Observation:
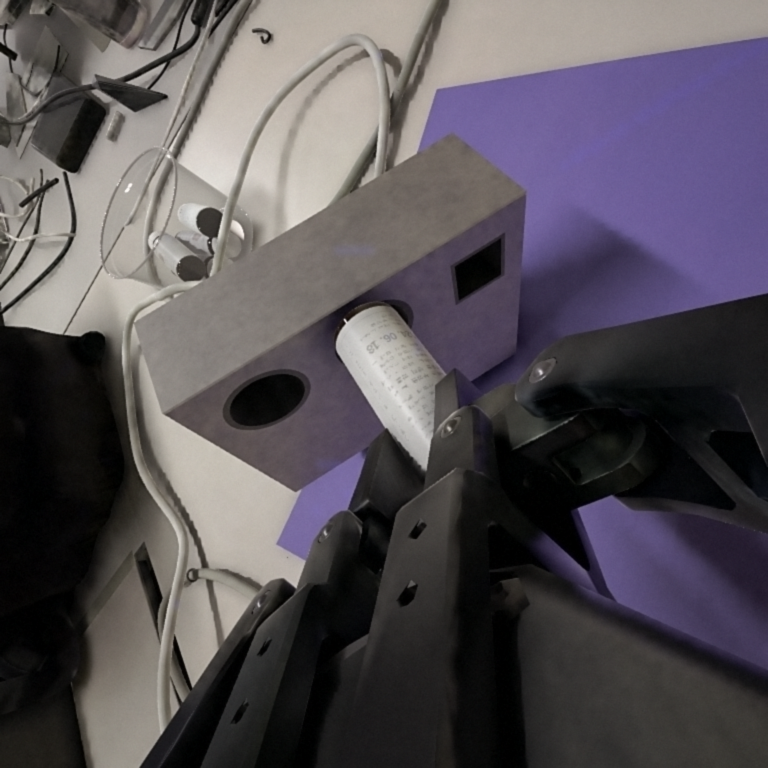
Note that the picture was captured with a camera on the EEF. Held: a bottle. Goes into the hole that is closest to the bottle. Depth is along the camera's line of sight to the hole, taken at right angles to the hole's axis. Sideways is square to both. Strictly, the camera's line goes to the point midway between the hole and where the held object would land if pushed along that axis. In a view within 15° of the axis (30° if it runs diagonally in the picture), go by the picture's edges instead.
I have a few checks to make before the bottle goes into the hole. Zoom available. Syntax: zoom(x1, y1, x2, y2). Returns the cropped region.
zoom(220, 170, 500, 450)
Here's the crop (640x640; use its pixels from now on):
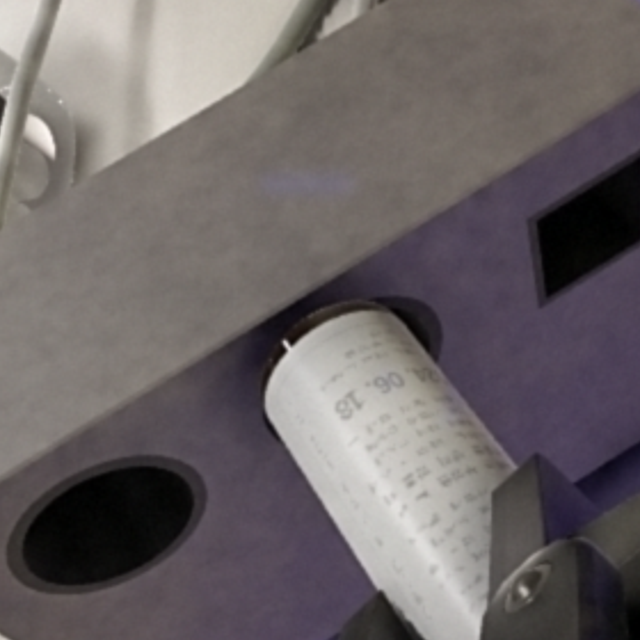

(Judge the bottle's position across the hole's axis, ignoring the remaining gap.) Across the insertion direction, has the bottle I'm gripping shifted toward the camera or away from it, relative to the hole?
It has shifted toward the camera.

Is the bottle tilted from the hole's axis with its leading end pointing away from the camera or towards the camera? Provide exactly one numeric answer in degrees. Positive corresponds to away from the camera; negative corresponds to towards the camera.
1
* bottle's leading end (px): [327, 359]
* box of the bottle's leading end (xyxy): [255, 295, 396, 418]
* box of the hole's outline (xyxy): [277, 308, 430, 439]
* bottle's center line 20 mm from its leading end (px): [394, 453]
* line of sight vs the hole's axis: 55°
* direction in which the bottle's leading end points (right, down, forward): [-0.48, -0.71, 0.51]
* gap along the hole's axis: 5.2 mm
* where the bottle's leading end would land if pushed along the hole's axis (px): [311, 336]
